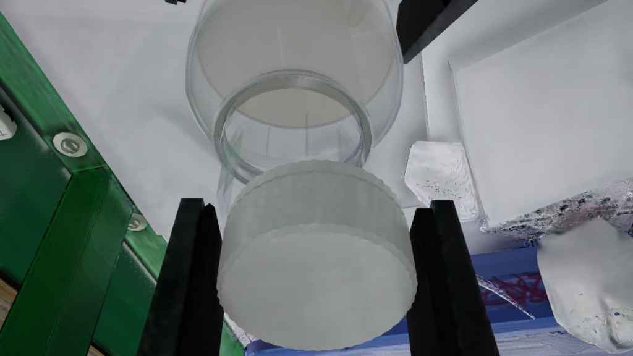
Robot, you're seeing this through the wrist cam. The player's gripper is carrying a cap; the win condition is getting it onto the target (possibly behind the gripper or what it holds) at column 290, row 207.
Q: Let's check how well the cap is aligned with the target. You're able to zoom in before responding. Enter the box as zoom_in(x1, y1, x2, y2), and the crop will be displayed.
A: zoom_in(140, 36, 460, 356)
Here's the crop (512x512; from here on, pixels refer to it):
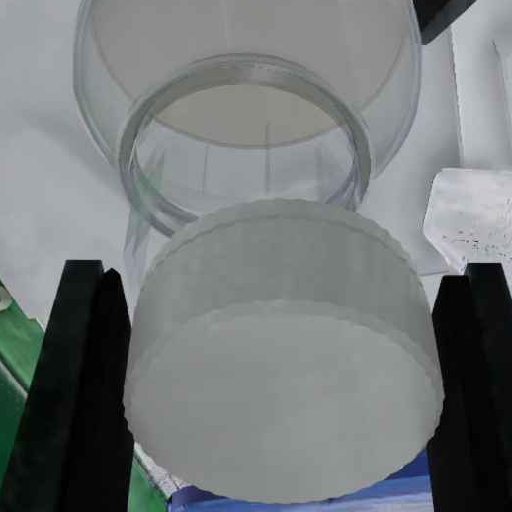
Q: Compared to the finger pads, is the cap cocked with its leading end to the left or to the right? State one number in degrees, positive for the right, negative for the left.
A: 0
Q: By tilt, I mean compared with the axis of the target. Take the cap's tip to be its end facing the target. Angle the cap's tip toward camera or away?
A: toward
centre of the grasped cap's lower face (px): [282, 308]
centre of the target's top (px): [241, 274]
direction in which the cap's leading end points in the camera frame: [-0.01, -0.64, 0.77]
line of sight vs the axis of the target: 48°
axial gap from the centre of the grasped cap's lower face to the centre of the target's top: 6.0 mm
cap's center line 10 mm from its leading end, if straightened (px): [282, 369]
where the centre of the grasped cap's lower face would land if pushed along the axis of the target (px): [281, 274]
